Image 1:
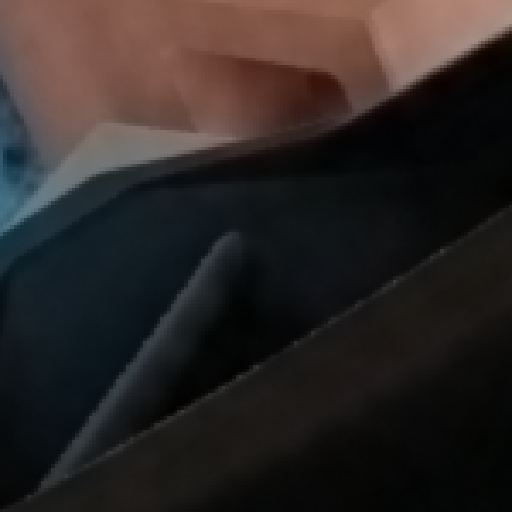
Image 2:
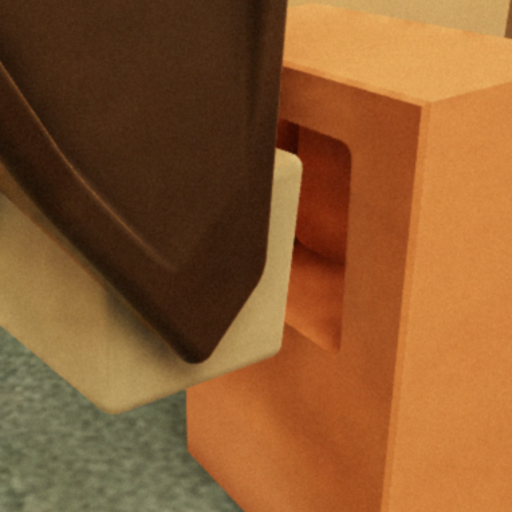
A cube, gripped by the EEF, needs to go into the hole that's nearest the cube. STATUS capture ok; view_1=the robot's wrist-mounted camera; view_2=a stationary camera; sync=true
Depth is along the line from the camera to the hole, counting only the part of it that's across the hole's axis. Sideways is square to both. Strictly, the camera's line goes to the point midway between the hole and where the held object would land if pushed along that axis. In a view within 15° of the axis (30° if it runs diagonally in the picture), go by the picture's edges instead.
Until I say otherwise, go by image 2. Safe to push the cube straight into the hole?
No. Tilt the cube's tail end 10 degrees away from the camera, pivoting on its leading end. Then slide it straight in.
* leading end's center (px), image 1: (246, 220)
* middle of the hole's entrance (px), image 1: (291, 175)
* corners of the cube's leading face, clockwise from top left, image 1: (98, 113), (280, 132), (398, 326), (219, 290)
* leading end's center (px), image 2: (217, 224)
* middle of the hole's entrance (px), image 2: (266, 215)
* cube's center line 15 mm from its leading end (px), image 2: (111, 251)
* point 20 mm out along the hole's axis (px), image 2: (115, 258)
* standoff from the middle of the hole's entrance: 7 mm
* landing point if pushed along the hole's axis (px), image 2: (267, 210)
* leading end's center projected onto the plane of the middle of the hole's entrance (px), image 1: (296, 177)
